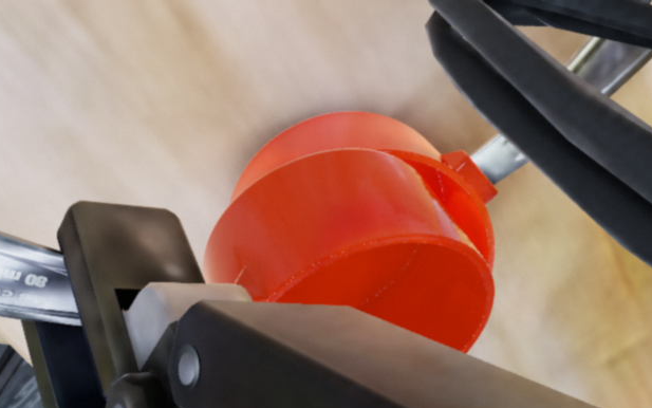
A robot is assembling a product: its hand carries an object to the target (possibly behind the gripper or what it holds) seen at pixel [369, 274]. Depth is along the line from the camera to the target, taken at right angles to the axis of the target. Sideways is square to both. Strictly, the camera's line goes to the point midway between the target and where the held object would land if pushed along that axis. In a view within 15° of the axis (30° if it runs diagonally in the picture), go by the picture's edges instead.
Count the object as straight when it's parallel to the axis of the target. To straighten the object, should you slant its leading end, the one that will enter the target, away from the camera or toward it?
away
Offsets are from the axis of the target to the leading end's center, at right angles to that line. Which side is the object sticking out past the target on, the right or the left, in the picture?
left
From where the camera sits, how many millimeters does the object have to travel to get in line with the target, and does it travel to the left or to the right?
8.1 mm, to the right
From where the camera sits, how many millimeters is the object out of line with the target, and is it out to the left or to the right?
8.1 mm, to the left
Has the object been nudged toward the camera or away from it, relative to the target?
Toward it
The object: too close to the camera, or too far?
Too close
